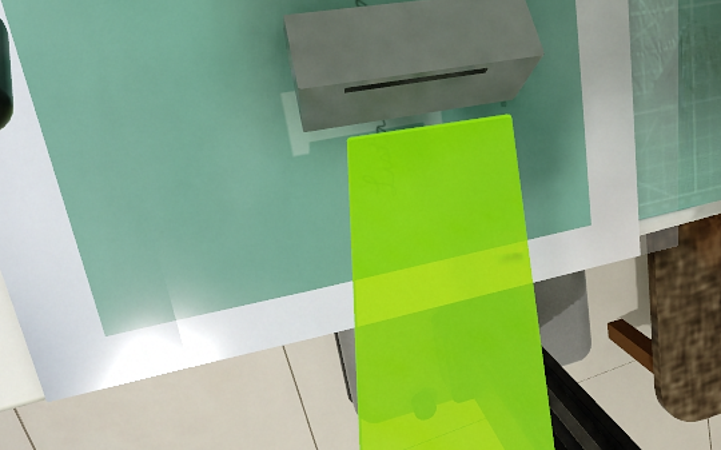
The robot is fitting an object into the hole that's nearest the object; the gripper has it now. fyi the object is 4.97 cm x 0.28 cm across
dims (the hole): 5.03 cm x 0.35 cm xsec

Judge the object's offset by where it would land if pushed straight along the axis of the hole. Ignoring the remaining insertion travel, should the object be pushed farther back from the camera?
Yes.
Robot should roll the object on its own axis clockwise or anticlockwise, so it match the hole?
clockwise
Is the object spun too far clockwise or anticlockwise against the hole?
anticlockwise
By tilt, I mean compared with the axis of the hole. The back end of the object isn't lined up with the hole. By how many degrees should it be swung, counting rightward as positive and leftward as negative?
+10°
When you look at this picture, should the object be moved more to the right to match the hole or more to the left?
right
